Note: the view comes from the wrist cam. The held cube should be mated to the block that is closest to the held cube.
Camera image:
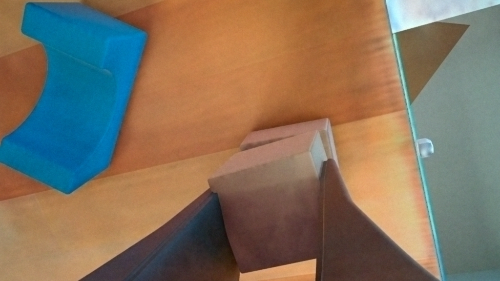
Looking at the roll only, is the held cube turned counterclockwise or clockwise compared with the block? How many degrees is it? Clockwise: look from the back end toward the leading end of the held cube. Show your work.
Across its leading end, its midline runs from [247, 193] to [331, 171]
Matched to the block, that would run from [246, 188] to [332, 175]
So it's rolled about 6° counterclockwise
Answer: Counterclockwise, 6 degrees
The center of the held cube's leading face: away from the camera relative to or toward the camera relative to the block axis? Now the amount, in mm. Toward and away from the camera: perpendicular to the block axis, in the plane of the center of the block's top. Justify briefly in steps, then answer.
Leading end at [288, 182], block at [291, 177]
Gap along the axis ≈ 4.1 mm
Pushed straight on, it lands at [289, 177]
Its miss has a component of 0.8 px away from the camera
Scale that way ≈ 2.66 px/mm
Offset = 0.8 / 2.66 = 0.3 mm
Answer: Away, 0.3 mm
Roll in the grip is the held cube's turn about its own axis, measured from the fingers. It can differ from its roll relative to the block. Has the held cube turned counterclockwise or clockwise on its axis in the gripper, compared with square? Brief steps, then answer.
Across its leading end, its midline runs from [247, 193] to [331, 171]
Square in the fingers, that would run from [246, 189] to [332, 175]
So it's rolled about 6° counterclockwise
Answer: Counterclockwise
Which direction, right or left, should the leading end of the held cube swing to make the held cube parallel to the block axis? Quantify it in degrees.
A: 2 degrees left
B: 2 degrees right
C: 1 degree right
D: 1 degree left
A
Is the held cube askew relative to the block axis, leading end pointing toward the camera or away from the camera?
Away
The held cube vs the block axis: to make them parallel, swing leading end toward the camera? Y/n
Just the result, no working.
Yes
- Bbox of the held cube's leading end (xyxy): [233, 128, 344, 231]
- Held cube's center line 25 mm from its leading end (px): [276, 209]
